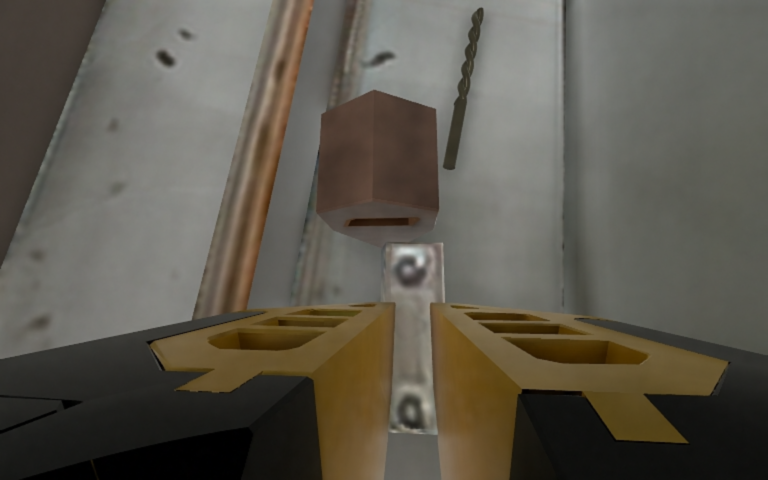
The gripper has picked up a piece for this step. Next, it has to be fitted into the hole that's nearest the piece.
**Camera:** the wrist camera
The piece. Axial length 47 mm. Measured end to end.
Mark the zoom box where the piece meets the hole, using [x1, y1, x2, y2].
[200, 120, 560, 480]
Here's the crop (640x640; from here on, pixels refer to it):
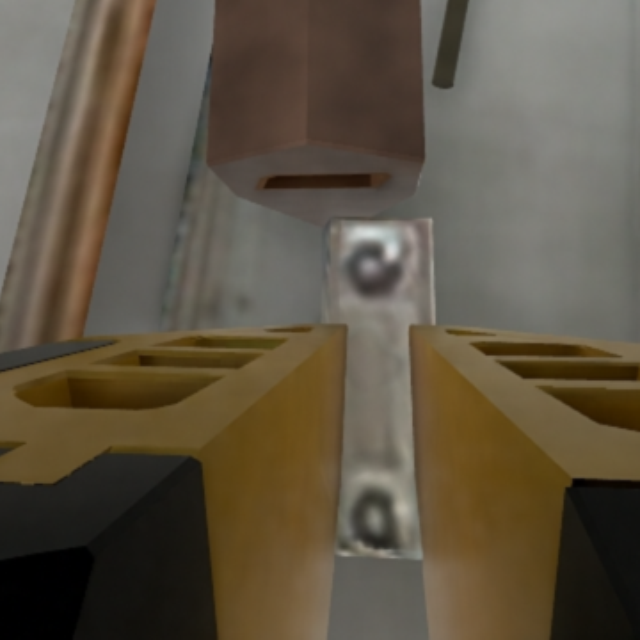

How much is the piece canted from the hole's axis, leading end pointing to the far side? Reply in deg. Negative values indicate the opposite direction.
1

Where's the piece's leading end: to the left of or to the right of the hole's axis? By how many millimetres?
8.3 mm right

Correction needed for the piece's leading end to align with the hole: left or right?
Left

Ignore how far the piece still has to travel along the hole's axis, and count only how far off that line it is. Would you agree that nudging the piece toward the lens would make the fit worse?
No
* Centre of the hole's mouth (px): (320, 181)
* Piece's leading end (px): (375, 218)
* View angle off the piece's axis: 77°
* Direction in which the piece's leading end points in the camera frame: [0.01, -0.97, 0.24]
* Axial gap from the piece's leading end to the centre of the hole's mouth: 5.0 mm
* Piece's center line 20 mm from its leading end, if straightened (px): (377, 354)
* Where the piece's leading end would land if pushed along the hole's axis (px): (375, 186)
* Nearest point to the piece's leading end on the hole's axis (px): (319, 214)
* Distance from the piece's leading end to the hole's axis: 8.7 mm
